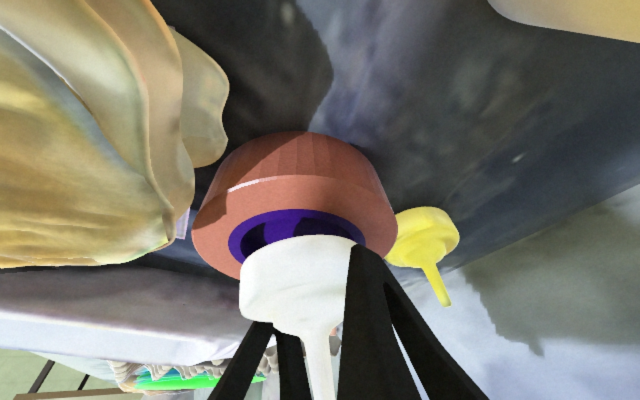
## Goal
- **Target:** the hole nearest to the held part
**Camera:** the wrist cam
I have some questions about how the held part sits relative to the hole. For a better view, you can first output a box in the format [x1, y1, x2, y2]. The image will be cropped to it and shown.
[120, 50, 470, 400]
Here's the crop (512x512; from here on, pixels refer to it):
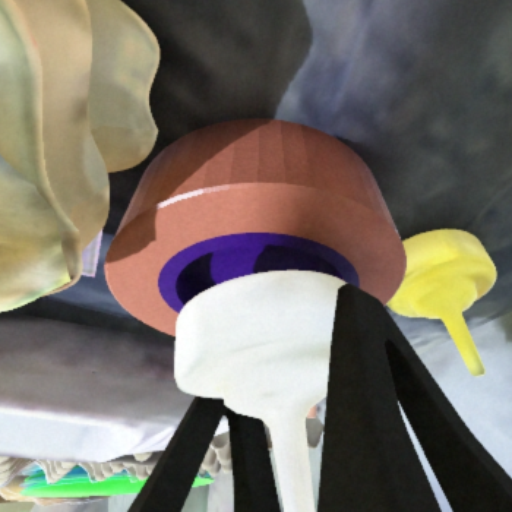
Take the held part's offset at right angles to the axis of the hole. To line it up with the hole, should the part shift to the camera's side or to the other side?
the other side
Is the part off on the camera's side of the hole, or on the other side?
the camera's side
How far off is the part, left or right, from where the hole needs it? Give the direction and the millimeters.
3 mm right
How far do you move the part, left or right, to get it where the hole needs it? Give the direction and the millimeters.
3 mm left
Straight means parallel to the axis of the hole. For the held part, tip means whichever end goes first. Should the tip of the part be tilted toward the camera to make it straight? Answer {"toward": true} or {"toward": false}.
{"toward": false}
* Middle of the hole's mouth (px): (263, 294)
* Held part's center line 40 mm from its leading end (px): (296, 480)
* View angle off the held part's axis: 68°
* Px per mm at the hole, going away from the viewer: 1.5
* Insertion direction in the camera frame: [-0.07, -0.72, 0.69]
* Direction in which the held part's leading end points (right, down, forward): [-0.18, -0.75, 0.63]
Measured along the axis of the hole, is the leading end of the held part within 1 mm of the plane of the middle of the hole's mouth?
No
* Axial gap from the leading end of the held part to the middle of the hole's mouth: 10 mm
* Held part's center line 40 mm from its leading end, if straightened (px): (276, 483)
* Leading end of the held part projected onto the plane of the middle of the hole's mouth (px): (271, 288)
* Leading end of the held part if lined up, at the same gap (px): (263, 320)
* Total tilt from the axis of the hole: 8°
